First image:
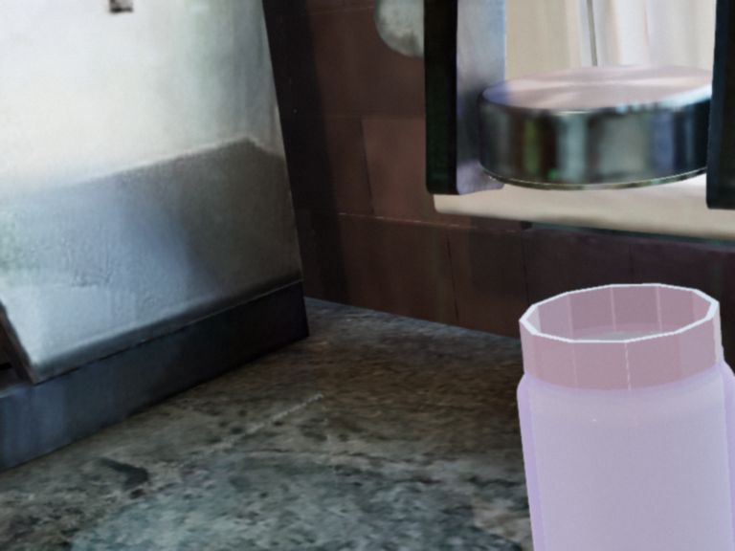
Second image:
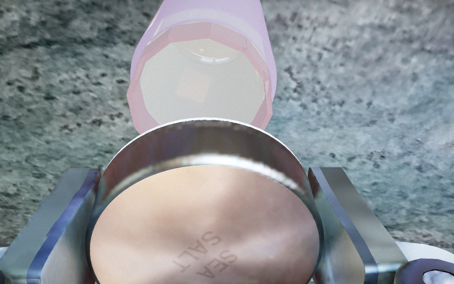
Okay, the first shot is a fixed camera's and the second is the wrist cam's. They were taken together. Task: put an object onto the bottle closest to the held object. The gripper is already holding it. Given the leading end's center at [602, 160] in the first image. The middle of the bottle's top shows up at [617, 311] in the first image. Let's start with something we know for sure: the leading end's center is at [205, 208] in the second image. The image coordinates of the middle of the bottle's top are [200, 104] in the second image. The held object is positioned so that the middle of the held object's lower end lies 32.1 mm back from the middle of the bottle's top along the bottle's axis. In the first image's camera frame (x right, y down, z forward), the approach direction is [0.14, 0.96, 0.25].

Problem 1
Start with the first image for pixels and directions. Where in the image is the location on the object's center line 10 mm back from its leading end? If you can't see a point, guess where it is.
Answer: [600, 106]
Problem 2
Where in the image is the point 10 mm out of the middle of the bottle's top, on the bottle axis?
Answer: [613, 262]
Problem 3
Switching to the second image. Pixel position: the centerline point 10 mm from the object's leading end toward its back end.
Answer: [206, 242]
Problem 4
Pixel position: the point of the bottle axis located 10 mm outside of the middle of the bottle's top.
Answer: [197, 121]
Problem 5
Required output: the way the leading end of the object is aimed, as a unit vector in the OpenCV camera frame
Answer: [-0.06, -0.53, 0.84]
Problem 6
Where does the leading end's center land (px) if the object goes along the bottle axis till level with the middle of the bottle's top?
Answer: [211, 134]
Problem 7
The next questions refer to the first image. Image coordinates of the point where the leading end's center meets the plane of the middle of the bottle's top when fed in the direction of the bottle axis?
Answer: [617, 326]
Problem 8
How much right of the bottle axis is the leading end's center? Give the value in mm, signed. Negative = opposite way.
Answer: -0.3
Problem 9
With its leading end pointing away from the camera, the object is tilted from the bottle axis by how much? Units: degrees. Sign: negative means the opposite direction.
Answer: 4
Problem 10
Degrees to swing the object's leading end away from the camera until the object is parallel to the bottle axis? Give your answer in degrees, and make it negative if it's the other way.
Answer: -4
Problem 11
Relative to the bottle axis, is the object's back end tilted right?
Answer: yes
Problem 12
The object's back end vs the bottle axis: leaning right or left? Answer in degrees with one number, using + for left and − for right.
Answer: -3
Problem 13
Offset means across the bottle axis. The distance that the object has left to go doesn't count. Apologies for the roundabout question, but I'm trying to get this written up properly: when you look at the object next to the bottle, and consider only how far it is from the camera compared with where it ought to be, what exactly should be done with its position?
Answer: Move it farther from the camera
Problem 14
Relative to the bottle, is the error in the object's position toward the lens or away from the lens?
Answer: Toward the lens
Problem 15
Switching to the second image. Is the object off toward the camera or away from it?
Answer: away
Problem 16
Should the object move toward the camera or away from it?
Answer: toward
